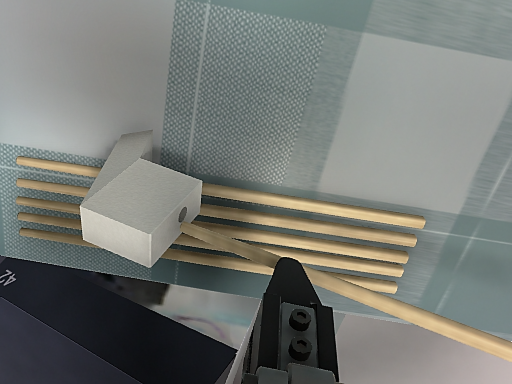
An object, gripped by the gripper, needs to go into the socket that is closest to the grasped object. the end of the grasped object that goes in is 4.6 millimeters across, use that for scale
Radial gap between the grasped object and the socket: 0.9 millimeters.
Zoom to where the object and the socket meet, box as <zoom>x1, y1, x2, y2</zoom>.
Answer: <zoom>140, 150, 280, 290</zoom>
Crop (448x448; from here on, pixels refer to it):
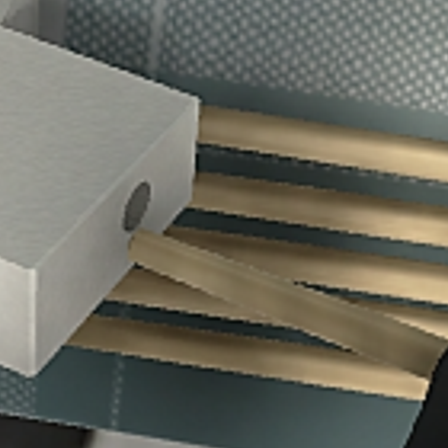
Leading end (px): [131, 242]
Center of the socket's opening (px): [136, 206]
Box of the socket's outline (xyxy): [122, 180, 150, 232]
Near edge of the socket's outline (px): [127, 202]
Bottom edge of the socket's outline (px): [126, 232]
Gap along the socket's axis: 2.1 mm
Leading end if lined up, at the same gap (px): [152, 212]
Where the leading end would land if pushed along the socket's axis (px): [115, 236]
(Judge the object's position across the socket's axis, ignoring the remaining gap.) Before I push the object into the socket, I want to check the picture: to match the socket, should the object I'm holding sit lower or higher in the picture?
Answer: higher
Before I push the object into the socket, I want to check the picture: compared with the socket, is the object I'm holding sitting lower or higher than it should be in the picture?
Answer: lower
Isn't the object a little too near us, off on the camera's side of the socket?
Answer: Yes
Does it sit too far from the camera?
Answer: No.
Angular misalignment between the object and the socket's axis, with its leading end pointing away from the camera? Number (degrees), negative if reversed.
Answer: -4.4
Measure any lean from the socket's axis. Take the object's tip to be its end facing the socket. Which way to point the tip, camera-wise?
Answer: Away from the camera.
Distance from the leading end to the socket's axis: 5.0 mm
